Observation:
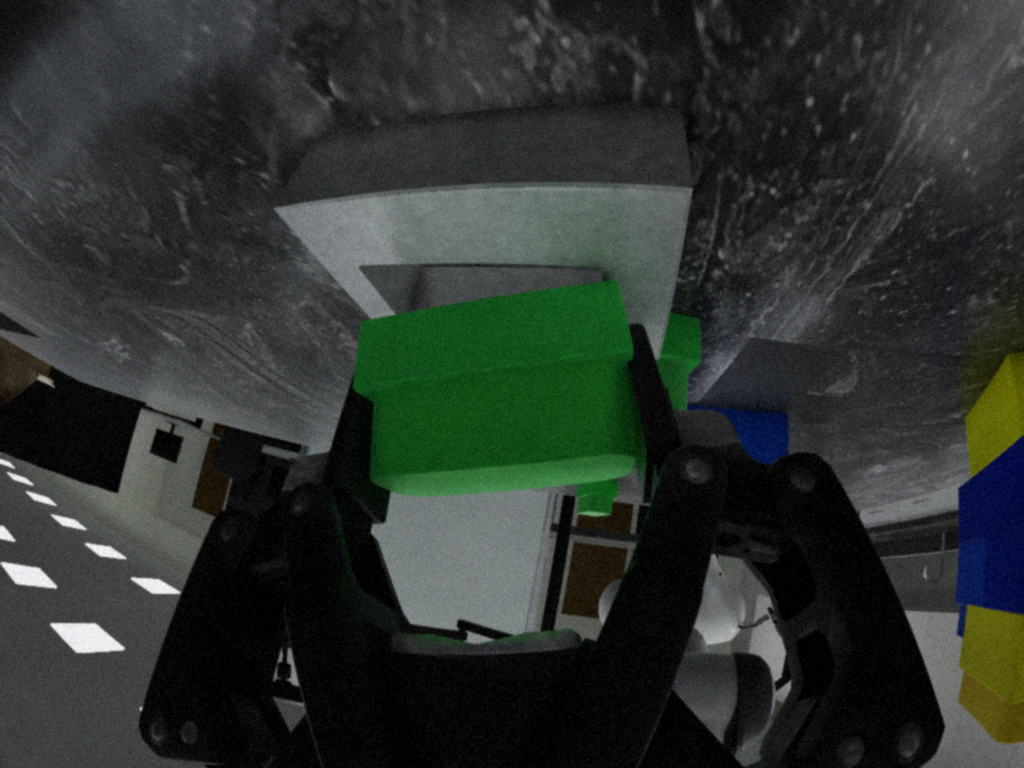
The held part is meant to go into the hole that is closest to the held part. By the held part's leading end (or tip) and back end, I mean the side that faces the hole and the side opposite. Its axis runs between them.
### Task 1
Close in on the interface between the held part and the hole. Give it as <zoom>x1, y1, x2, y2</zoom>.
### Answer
<zoom>200, 140, 760, 700</zoom>
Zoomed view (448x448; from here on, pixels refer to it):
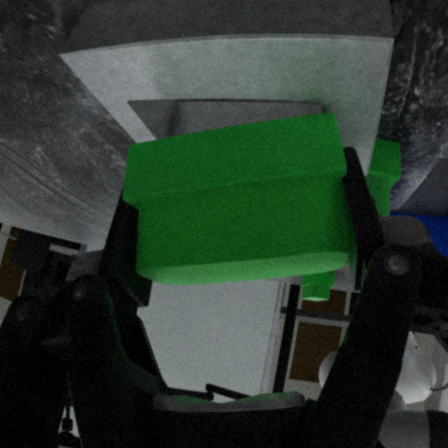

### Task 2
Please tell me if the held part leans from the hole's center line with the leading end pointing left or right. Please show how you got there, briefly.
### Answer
Leading end at [236, 153]
30 mm back along its center line: [241, 243]
If it were straight, that would be at [218, 243]
The difference has a component of 22.1 px right
At about 3.41 px/mm, that's 22.1 / 3.41 = 6.5 mm
Its back end leans asin(6.5 / 30) = 13° that way, so its leading end points left
Answer: Left

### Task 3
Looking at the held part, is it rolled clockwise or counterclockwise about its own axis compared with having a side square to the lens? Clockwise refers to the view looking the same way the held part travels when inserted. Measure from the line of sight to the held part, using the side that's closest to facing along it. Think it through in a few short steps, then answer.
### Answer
Across its leading end, its midline runs from [147, 167] to [334, 140]
Square to the camera, that would run from [141, 159] to [331, 150]
So it's rolled about 11° counterclockwise
Answer: Counterclockwise

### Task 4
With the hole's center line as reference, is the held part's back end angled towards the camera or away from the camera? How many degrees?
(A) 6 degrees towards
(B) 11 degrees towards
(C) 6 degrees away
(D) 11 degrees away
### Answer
A

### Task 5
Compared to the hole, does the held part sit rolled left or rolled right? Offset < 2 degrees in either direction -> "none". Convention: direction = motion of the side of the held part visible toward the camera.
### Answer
none

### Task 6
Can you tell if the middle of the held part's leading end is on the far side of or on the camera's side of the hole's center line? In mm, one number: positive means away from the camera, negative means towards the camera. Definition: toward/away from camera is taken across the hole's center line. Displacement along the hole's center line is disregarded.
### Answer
-2.5

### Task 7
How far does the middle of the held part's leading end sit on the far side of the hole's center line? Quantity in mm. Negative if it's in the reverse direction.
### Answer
-2.5

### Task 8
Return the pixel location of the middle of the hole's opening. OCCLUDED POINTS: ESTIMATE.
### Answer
[227, 127]

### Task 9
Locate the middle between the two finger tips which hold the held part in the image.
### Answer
[241, 174]

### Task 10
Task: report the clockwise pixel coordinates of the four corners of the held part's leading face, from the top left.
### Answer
[127, 145], [335, 111], [333, 163], [165, 186]

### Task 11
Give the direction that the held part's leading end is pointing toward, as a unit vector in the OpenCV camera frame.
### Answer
[-0.06, -0.91, 0.41]

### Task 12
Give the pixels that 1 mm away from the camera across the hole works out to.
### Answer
1.5

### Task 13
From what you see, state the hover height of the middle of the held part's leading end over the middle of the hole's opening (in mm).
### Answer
10.2 mm

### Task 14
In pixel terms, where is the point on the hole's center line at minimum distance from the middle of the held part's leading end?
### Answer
[221, 153]

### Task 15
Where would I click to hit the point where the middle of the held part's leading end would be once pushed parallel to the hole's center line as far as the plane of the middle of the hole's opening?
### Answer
[242, 127]
